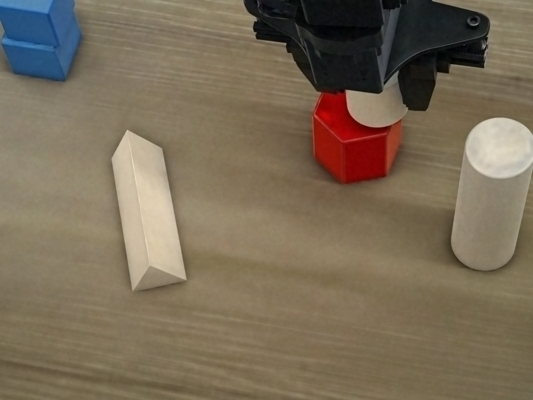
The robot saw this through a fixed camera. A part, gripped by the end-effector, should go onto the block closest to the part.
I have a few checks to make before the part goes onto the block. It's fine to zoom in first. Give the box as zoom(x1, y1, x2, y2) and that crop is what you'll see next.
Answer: zoom(250, 0, 480, 230)
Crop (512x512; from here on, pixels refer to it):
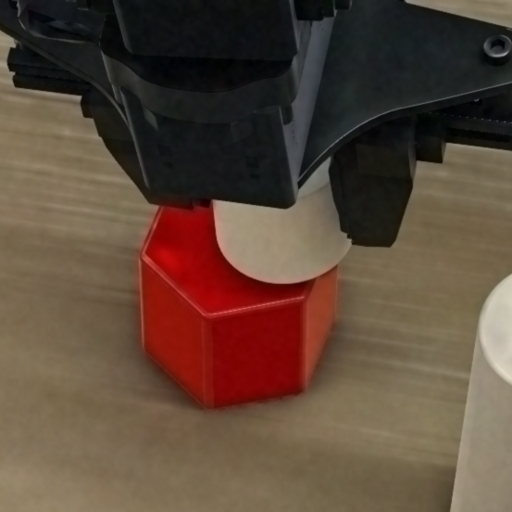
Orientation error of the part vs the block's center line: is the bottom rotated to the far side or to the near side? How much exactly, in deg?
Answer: Near side, 4°
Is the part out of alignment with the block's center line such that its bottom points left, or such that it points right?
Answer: Right
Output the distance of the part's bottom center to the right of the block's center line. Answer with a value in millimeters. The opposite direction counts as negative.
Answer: 9.9
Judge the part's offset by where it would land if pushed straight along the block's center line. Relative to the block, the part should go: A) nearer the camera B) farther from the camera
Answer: B
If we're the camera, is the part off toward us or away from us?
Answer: toward us
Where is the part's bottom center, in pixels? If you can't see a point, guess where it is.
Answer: [286, 228]
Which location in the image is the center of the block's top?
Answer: [239, 236]
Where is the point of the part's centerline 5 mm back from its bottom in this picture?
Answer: [284, 213]
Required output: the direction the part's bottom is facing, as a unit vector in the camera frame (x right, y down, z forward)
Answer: [0.13, 0.54, 0.83]
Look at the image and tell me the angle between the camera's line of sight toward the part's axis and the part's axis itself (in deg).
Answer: 37°
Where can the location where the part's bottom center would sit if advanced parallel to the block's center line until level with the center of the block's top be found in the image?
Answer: [286, 242]
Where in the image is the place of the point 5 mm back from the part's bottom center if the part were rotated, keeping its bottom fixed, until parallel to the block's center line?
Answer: [286, 215]
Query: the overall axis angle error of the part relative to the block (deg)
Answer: 5°
